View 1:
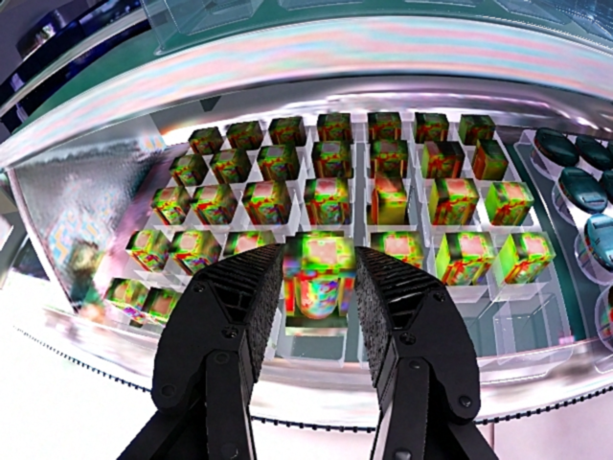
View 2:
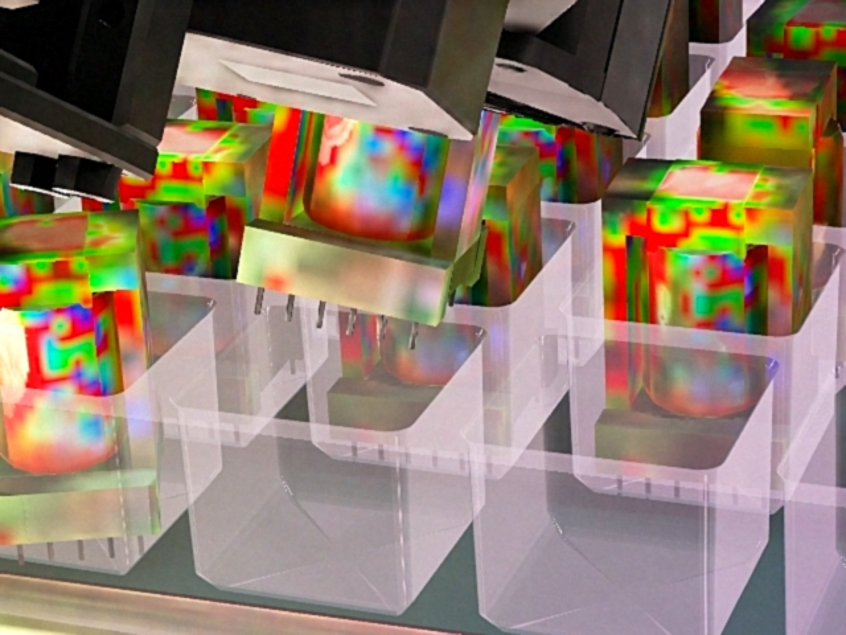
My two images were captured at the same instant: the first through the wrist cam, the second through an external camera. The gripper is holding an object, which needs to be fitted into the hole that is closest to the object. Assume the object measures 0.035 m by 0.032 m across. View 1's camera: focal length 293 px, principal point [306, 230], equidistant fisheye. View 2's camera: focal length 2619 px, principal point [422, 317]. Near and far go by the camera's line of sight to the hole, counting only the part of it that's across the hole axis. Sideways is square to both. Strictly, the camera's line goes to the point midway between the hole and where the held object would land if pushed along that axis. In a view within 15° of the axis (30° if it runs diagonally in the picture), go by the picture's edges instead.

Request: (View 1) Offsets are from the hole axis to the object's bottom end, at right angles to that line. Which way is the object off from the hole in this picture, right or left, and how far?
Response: Right, 5.0 mm
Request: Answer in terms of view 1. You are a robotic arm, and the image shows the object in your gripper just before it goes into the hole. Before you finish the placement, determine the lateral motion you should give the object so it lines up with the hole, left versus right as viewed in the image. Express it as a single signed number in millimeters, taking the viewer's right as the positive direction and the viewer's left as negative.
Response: -5.0 mm
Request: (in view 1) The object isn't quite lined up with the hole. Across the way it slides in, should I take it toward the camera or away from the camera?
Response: toward
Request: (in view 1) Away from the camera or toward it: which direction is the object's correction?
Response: Toward the camera.
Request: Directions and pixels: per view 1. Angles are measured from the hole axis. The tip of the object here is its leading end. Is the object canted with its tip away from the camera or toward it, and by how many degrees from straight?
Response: Tip toward the camera, 6°
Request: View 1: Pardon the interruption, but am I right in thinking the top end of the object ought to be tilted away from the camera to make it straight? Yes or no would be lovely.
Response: No
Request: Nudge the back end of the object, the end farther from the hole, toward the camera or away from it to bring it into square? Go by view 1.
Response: Toward the camera
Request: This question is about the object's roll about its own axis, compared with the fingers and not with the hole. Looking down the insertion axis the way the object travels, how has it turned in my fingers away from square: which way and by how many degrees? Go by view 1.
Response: Counterclockwise, 2 degrees
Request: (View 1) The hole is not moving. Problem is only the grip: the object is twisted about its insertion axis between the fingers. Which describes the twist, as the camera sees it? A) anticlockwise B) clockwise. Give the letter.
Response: A
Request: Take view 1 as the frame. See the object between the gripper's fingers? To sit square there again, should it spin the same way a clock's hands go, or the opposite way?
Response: It should spin the same way as a clock's hands, by 2°.
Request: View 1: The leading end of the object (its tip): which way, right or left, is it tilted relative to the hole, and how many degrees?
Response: Left, 14°
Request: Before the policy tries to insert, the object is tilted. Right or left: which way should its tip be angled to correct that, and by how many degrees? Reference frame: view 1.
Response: Right, 14 degrees
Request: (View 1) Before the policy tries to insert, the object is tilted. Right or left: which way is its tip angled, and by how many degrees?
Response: Left, 14 degrees
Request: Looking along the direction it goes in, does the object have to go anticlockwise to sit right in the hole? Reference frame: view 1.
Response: No
